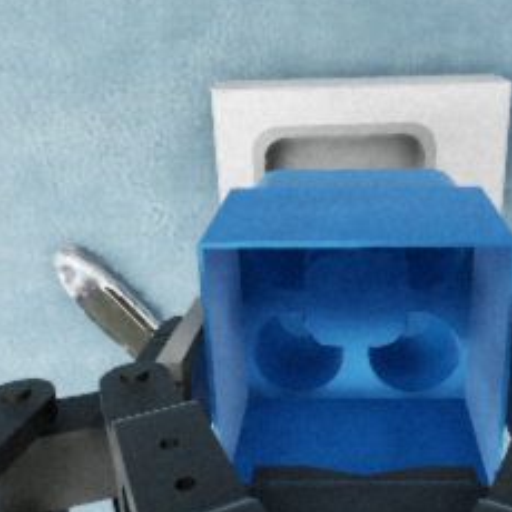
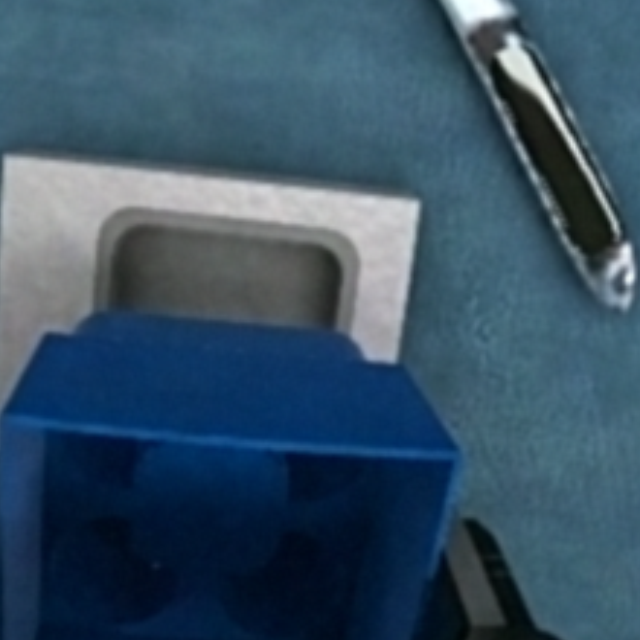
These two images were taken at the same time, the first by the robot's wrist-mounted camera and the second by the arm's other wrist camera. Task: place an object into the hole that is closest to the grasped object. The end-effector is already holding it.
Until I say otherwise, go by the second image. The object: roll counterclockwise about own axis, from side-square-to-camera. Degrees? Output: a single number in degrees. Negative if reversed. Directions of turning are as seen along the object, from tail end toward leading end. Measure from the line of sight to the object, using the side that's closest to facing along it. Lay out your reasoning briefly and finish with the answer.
Across its leading end, its midline runs from (62, 442) to (349, 467)
Square to the camera, that would run from (62, 458) to (351, 451)
So it's rolled about 7° clockwise
=> -7
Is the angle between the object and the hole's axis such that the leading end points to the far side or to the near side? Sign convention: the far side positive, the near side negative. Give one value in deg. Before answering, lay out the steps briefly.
Leading end at (207, 457)
50 mm back along its center line: (209, 600)
If it were straight, that would be at (176, 592)
The difference has a component of 0.8 px to the far side
At about 5.32 px/mm, that's 0.8 / 5.32 = 0.2 mm
Its tail end leans asin(0.2 / 50) = 0° that way
=> 0
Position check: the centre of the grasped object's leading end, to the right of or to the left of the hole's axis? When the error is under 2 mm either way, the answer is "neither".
Right
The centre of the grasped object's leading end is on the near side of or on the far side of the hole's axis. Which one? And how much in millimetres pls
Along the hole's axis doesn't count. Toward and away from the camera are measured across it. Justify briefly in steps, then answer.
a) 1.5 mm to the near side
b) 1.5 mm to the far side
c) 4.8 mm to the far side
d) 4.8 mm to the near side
The second image: leading end at (207, 457), hole at (218, 344)
The first image: leading end at (355, 265), hole at (345, 212)
Let g be the gap along the axis, d the offset away from the second image's camera, and s the offset to the right in the second image
s ≈ 3.5 mm
In the second image it looks 22.8 mm out along the axis: 0.31 g + 0.95 d - 0.02 s = 22.8
In the first image it looks 15.9 mm out along the axis: 0.36 g - 0.87 d - 0.33 s = 15.9
Solving: g = 59.0 mm, d = 4.8 mm
=> c
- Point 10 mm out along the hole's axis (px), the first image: (348, 221)
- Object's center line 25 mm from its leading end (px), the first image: (356, 305)
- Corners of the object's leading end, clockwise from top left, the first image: (249, 169), (460, 167), (451, 352), (260, 352)
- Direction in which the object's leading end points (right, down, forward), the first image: [0.02, -0.32, 0.95]
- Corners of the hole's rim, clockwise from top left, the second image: (114, 219), (347, 246), (315, 461), (98, 433)
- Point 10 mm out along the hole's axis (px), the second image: (214, 356)
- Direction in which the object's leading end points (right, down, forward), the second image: [0.01, -0.18, 0.98]
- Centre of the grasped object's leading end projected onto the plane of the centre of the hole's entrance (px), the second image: (226, 364)
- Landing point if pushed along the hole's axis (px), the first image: (338, 199)
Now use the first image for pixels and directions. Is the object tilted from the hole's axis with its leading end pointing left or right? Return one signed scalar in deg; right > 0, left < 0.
5
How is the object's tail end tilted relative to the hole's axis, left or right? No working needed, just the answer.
Left
